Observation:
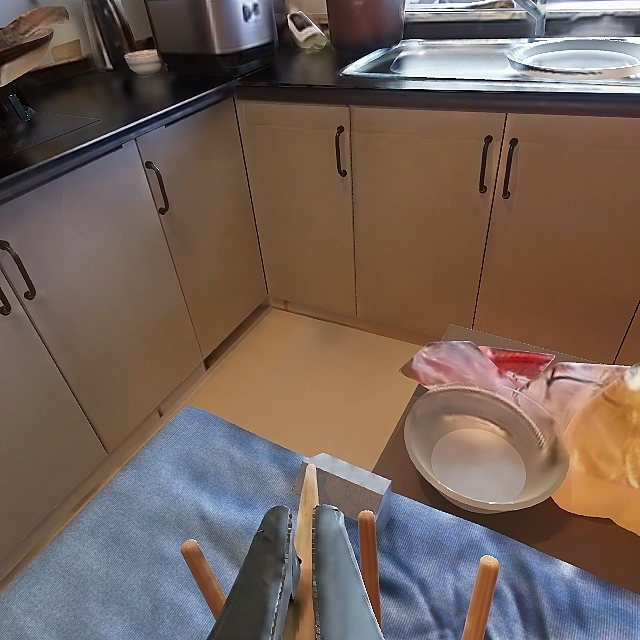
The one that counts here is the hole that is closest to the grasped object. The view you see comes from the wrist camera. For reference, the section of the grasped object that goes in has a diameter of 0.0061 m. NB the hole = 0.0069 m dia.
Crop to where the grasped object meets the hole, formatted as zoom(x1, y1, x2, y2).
zoom(260, 430, 360, 530)
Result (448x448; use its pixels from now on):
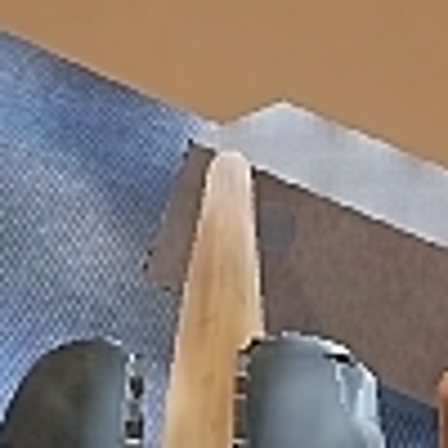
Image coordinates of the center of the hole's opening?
[273, 226]
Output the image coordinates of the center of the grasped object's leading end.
[229, 171]
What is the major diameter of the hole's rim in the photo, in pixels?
52
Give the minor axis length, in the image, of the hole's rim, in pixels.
48
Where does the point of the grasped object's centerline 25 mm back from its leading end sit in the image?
[228, 196]
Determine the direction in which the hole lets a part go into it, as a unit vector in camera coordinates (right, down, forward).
[0.22, 0.18, 0.96]
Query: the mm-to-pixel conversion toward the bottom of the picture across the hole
7.5
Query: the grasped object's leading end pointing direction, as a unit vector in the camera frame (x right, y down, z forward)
[-0.01, 0.18, 0.98]
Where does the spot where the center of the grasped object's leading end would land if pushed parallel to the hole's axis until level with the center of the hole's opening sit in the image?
[245, 164]
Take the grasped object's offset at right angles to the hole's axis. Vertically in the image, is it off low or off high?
High
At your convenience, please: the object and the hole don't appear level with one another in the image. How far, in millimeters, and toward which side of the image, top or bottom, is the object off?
Toward the top, 8 mm
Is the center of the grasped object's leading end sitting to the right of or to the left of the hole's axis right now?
left
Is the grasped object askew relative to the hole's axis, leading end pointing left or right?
left
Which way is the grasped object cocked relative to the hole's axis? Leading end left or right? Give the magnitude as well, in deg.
14° left
